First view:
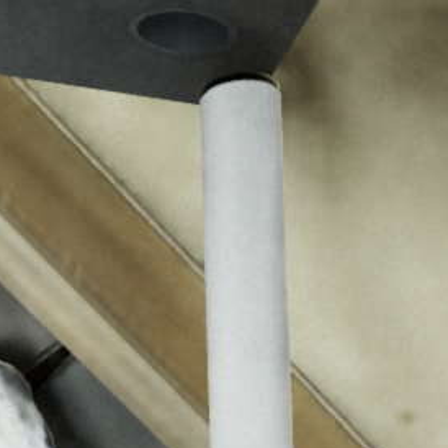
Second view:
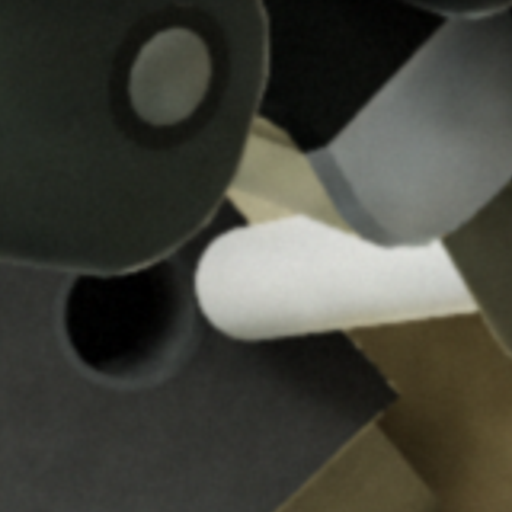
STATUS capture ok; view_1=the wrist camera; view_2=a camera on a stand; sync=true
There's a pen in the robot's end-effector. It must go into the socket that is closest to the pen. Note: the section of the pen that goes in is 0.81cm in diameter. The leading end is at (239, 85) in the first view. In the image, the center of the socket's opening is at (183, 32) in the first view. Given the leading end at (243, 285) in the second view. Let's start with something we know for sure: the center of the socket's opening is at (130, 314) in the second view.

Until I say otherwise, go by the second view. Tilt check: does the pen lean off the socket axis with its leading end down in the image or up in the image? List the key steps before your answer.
Leading end at (243, 285)
30 mm back along its center line: (418, 254)
If it were straight, that would be at (377, 321)
The difference has a component of 75.9 px up in the image
At about 15.65 px/mm, that's 75.9 / 15.65 = 4.8 mm
Its tail end leans asin(4.8 / 30) = 9° that way, so its leading end points down in the image
So: Down
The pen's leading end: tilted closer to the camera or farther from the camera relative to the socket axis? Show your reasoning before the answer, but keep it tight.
Leading end at (243, 285)
30 mm back along its center line: (418, 254)
If it were straight, that would be at (377, 321)
The difference has a component of 21.2 px farther from the camera
At about 14.91 px/mm, that's 21.2 / 14.91 = 1.4 mm
Its tail end leans asin(1.4 / 30) = 3° that way, so its leading end points closer to the camera
So: Closer
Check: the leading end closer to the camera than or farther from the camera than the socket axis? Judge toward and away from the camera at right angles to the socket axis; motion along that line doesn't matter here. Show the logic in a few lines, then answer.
The second view: leading end at (243, 285), socket at (130, 314)
The first view: leading end at (239, 85), socket at (183, 32)
Let g be the gap along the axis, d the offset away from the second view's camera, and s the offset downward in the second view
s ≈ -4.4 mm
In the second view it looks 6.7 mm out along the axis: 0.26 g + 0.96 d + 0.04 s = 6.7
In the first view it looks 4.6 mm out along the axis: 0.92 g + 0.36 d + 0.16 s = 4.6
Solving: g = 3.3 mm, d = 6.3 mm
So: Farther
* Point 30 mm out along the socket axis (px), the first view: (140, 321)
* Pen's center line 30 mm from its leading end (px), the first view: (248, 371)
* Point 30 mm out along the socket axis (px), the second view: (250, 354)
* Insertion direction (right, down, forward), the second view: [-0.48, -0.06, 0.87]
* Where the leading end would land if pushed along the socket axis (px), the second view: (230, 281)
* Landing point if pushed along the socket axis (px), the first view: (244, 54)
